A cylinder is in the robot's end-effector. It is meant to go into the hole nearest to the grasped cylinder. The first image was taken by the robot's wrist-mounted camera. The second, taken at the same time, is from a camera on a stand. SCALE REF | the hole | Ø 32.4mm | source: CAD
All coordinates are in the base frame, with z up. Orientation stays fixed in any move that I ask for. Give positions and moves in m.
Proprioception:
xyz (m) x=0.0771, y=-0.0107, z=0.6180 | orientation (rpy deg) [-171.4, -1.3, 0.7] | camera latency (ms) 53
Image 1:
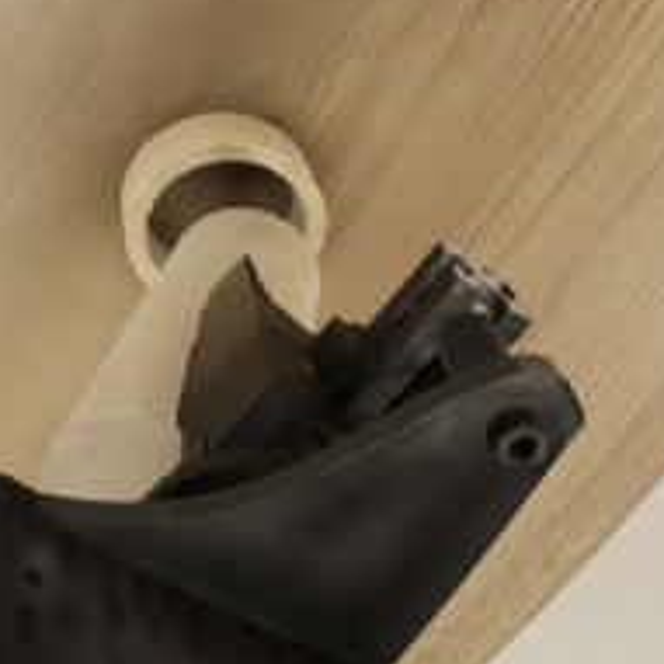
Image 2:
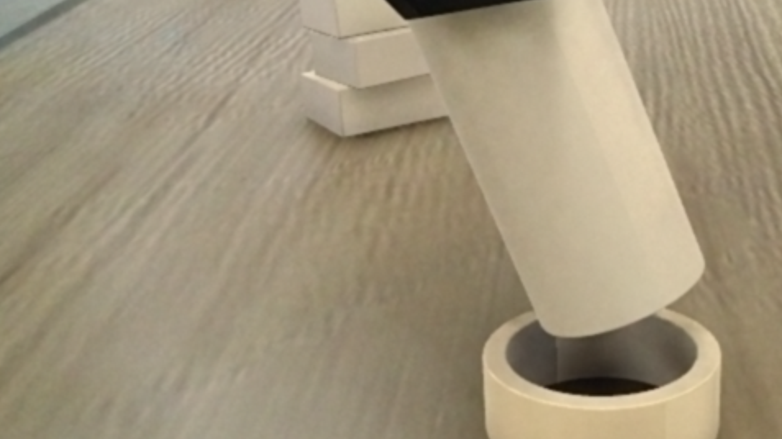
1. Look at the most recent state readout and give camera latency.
53 ms
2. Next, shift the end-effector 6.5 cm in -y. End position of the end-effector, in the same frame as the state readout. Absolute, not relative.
x=0.0771, y=-0.0757, z=0.6180
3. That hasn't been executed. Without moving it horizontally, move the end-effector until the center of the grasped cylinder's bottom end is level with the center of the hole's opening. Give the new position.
x=0.0771, y=-0.0107, z=0.6064
